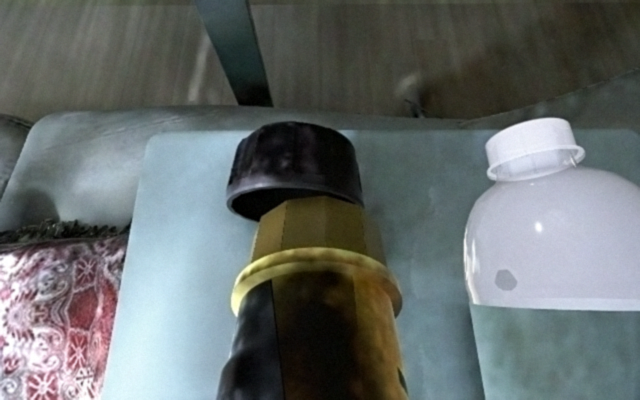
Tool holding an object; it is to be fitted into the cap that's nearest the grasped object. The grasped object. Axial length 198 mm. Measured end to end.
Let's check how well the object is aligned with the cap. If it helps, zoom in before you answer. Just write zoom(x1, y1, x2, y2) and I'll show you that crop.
zoom(160, 60, 500, 400)
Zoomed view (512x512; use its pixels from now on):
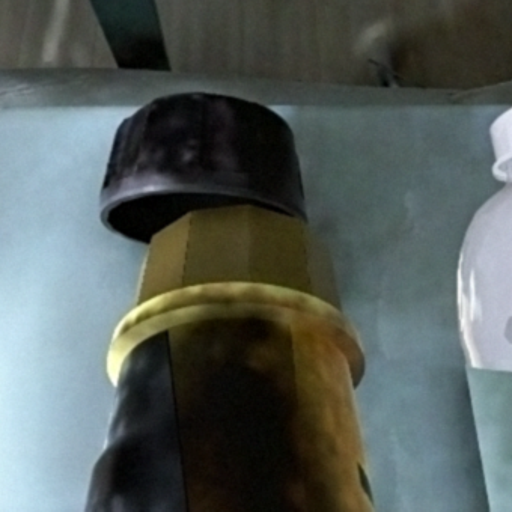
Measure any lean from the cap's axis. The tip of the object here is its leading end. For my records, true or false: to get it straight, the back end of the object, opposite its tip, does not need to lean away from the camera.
False
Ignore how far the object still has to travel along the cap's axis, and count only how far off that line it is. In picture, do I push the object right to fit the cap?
No
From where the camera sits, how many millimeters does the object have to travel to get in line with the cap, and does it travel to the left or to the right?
8.5 mm, to the left
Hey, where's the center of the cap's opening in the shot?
(204,228)
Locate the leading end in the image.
(237,274)
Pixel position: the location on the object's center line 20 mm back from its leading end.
(236,350)
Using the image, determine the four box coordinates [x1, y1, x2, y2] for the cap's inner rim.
[107, 193, 298, 251]
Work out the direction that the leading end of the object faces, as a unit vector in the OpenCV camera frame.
[0.00, -0.67, 0.74]
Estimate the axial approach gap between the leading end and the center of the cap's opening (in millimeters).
11.7 mm
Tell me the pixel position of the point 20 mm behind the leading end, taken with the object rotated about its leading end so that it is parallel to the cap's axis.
(235,361)
